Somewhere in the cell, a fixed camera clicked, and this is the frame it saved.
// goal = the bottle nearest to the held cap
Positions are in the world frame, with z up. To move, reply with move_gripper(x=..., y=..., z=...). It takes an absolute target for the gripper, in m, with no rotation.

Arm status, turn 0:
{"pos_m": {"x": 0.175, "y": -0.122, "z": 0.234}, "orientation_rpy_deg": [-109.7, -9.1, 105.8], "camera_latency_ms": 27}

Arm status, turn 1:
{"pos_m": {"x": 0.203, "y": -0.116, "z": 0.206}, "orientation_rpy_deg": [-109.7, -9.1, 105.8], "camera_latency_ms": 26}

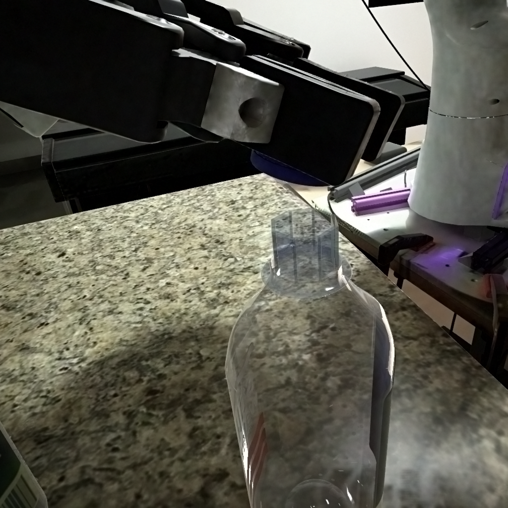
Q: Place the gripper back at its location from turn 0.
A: move_gripper(x=0.175, y=-0.122, z=0.234)

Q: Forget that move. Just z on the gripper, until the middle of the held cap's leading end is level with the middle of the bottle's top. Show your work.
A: Now at {"x": 0.203, "y": -0.116, "z": 0.206}
Move by {"x": 0.000, "y": 0.000, "z": -0.019}
x: 0.203 + 0.000 = 0.203
y: -0.116 + 0.000 = -0.116
z: 0.206 - 0.019 = 0.187
=> move_gripper(x=0.203, y=-0.116, z=0.187)

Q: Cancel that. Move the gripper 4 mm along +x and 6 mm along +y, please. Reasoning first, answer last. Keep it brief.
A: Now at {"x": 0.203, "y": -0.116, "z": 0.206}
Move by {"x": 0.004, "y": 0.006, "z": 0.000}
x: 0.203 + 0.004 = 0.207
y: -0.116 + 0.006 = -0.110
z: 0.206 + 0.000 = 0.206
=> move_gripper(x=0.207, y=-0.110, z=0.206)
